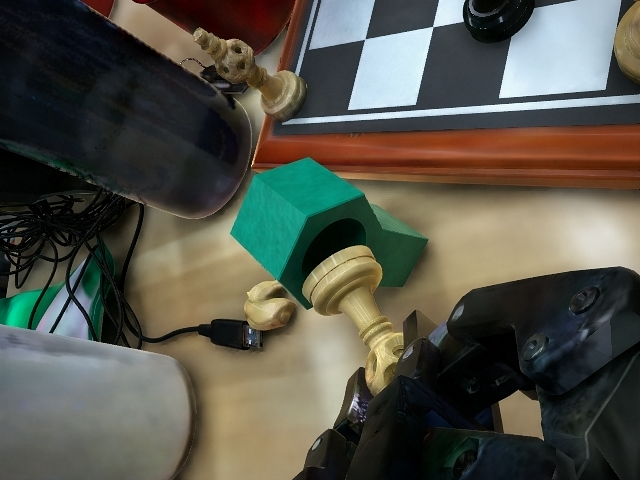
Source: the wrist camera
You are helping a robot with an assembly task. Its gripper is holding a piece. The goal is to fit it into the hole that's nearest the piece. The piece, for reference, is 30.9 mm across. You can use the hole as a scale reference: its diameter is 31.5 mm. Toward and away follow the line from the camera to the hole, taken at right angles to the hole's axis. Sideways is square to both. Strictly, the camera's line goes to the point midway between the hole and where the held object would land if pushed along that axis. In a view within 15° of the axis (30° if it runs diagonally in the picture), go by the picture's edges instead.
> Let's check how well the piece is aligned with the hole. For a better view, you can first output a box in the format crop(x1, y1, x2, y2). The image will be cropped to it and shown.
crop(260, 140, 480, 360)
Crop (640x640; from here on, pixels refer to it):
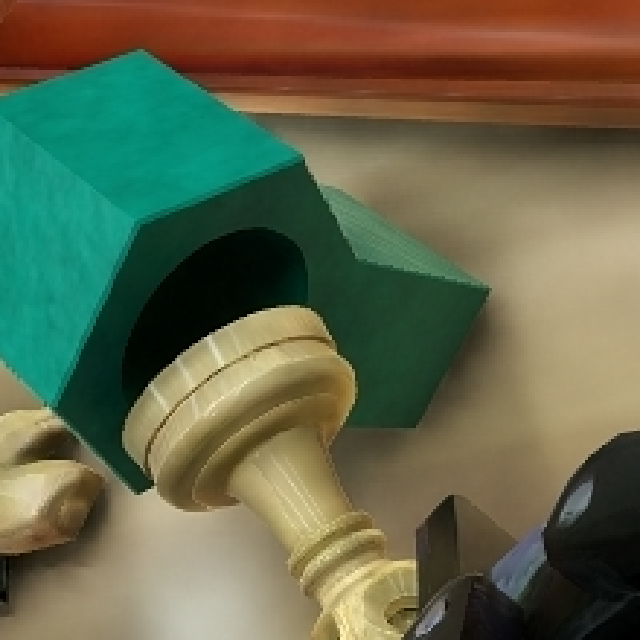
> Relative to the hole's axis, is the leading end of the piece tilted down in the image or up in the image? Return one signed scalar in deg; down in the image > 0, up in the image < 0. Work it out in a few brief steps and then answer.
Leading end at [225, 387]
30 mm back along its center line: [352, 571]
If it were straight, that would be at [381, 519]
The difference has a component of 59.8 px down in the image
At about 8.3 px/mm, that's 59.8 / 8.3 = 7.2 mm
Its rear end leans asin(7.2 / 30) = 14° that way, so its leading end points up in the image
Answer: -14
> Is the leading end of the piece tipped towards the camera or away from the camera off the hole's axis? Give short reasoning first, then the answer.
If it were straight, the piece would be seen about 54° from end-on
It's seen about 65° from end-on
Its rear end leans 65 - 54 = 11° away from the camera, so its leading end points towards the camera
Answer: Towards
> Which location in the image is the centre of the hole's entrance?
[218, 333]
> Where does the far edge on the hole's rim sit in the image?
[269, 377]
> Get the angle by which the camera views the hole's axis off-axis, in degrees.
53
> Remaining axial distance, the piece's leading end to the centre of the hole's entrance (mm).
5.1 mm
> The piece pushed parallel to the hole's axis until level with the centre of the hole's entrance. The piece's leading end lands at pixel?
[201, 366]
